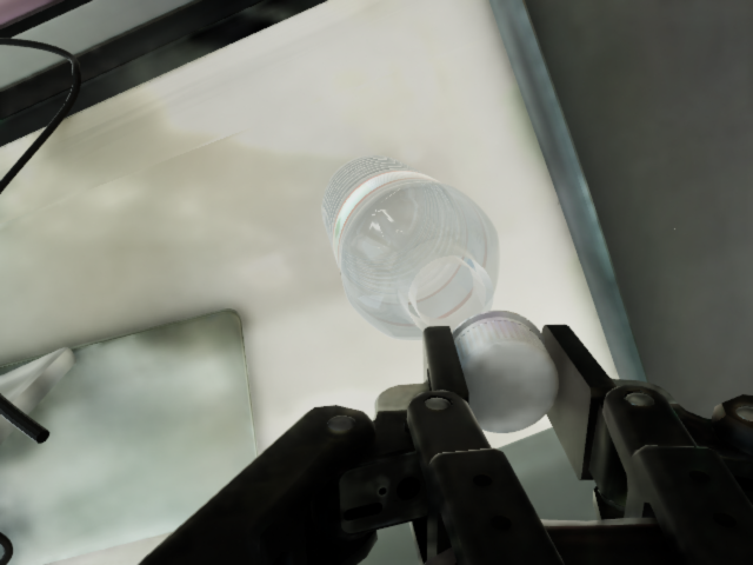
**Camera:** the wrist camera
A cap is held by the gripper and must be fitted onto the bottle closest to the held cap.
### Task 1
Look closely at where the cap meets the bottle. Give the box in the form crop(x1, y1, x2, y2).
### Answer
crop(310, 180, 570, 440)
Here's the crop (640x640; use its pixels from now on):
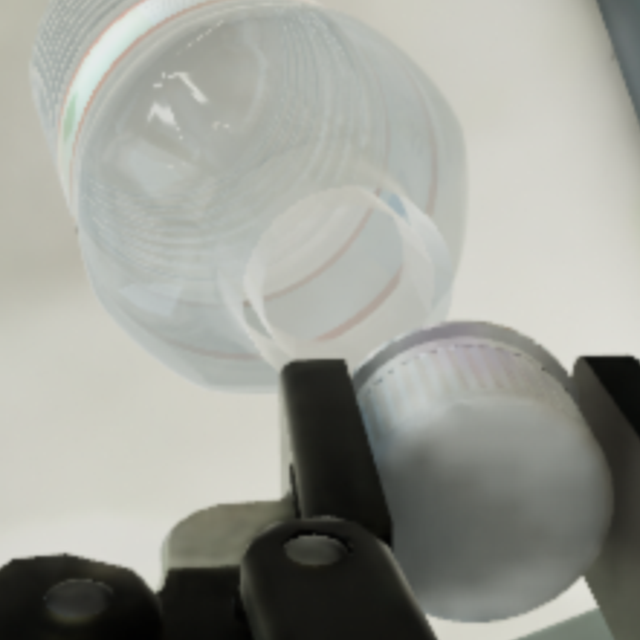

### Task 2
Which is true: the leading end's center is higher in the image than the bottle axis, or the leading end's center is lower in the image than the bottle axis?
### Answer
lower

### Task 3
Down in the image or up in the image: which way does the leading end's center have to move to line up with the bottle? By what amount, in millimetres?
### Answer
6.4 mm up

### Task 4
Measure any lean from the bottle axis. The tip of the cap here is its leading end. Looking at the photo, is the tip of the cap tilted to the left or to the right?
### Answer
To the right.

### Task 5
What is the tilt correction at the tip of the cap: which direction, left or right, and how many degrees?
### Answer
Left, 7°

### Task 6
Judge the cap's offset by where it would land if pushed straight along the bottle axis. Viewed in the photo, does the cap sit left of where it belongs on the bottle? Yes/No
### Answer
No

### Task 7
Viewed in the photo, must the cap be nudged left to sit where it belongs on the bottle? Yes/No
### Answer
Yes
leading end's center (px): (453, 438)
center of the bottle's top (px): (348, 291)
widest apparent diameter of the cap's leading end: 261 px
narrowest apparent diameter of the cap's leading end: 230 px
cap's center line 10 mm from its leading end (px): (472, 483)
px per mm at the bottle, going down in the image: 7.7
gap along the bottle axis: 33.5 mm
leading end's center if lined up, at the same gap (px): (427, 382)
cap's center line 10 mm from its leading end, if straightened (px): (484, 475)
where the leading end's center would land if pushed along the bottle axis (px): (371, 338)
